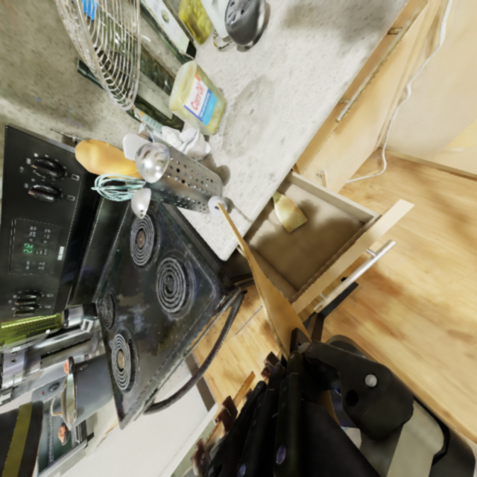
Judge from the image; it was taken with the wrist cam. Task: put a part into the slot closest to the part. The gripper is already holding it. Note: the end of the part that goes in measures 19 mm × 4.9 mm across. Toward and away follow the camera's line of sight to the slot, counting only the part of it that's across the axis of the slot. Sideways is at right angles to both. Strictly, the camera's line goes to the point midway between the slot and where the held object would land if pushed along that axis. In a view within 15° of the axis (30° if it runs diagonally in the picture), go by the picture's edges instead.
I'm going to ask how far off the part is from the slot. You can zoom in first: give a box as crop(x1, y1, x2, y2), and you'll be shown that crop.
crop(160, 160, 260, 260)
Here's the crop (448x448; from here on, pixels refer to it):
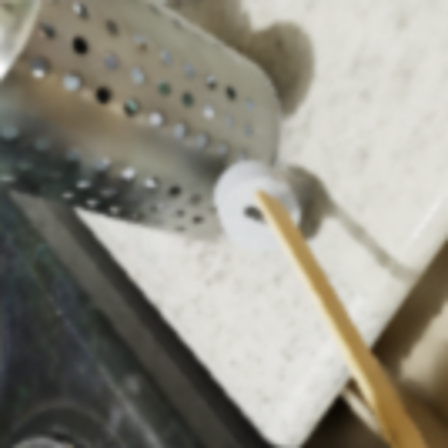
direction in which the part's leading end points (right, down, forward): [-0.35, -0.66, 0.67]
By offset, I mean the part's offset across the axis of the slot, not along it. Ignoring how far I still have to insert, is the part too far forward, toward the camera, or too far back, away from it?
It's too far forward.
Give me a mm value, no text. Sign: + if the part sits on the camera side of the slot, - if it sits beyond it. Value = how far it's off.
12
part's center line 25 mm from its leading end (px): (280, 223)
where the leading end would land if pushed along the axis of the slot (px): (263, 190)
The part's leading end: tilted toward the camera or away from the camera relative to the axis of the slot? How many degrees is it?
10.2 deg toward
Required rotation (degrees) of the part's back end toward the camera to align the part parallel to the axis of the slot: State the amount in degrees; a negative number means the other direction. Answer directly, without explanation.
10.2
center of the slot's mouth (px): (261, 216)
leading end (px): (266, 196)
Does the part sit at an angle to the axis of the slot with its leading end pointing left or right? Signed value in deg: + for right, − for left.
-0.3
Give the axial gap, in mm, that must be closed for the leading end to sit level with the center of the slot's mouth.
Hard to tell at this size: about 0 to 35 mm. A closer look would help.
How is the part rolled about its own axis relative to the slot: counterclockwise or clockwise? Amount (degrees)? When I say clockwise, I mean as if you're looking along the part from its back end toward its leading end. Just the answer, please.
7.6 deg clockwise
